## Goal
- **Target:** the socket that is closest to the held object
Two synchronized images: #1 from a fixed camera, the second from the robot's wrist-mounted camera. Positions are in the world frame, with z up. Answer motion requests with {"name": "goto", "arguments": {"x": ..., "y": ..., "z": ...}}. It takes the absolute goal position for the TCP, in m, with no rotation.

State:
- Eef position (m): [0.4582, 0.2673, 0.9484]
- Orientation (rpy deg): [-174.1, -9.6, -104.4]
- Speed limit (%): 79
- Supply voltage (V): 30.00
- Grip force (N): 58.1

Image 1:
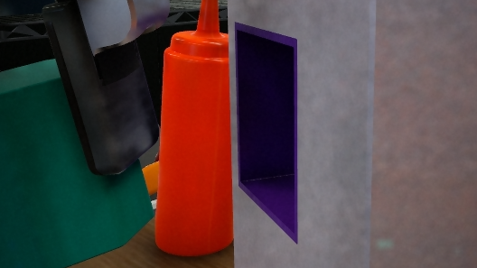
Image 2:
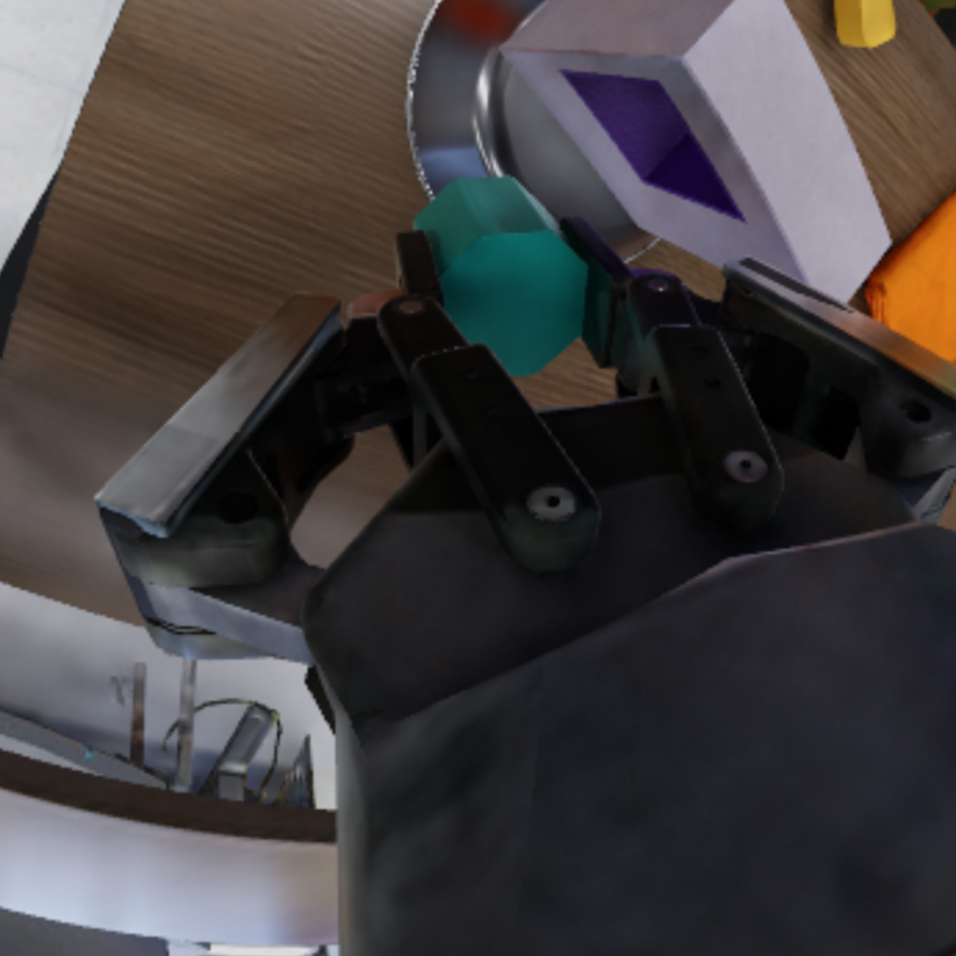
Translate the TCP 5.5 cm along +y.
{"name": "goto", "arguments": {"x": 0.4582, "y": 0.3223, "z": 0.9484}}
